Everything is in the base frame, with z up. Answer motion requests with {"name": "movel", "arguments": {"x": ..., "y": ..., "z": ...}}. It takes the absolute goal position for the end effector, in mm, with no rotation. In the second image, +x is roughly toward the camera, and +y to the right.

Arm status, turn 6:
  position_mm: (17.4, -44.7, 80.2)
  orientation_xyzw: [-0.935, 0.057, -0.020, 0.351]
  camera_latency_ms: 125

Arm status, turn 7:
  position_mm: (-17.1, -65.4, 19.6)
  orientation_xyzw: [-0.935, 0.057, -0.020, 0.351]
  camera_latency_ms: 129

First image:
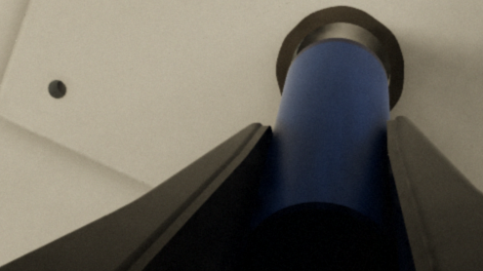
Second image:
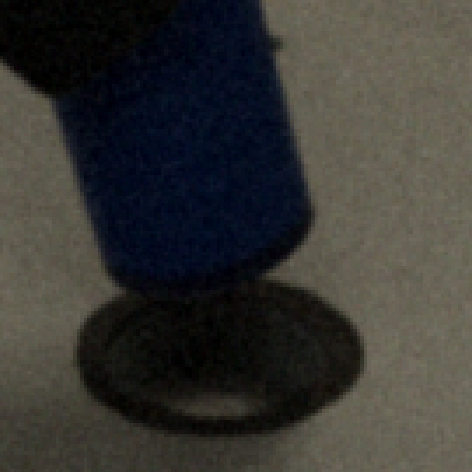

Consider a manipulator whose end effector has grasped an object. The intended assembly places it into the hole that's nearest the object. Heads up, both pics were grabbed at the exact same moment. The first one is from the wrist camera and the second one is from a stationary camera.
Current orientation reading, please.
[-0.935, 0.057, -0.020, 0.351]

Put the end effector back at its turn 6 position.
{"name": "movel", "arguments": {"x": 17.4, "y": -44.7, "z": 80.2}}

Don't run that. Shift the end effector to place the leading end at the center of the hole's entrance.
{"name": "movel", "arguments": {"x": -17.1, "y": -64.9, "z": 9.7}}
